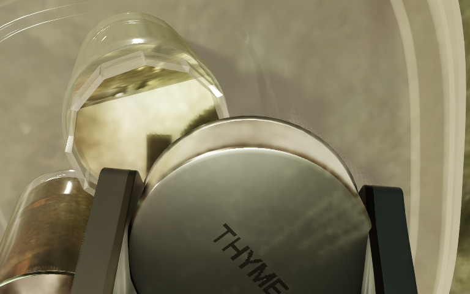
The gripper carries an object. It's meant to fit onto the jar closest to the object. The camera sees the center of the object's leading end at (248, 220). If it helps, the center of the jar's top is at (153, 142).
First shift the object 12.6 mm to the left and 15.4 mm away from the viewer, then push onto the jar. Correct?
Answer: Not yet. That move goes the wrong way. Swing the object's rear end 14 degrees to the right and 6 degrees away from the viewer, pivoting on its leading end. Move the object 12.6 mm to the left and 15.4 mm toward the viewer. Then guide it straight on.
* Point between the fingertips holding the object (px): (253, 188)
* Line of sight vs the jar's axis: 21 degrees
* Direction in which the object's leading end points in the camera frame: [0.02, -0.35, 0.94]
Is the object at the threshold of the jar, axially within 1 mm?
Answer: No
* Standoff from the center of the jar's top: 20.7 mm
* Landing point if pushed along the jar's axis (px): (226, 178)
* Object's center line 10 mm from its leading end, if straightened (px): (263, 248)
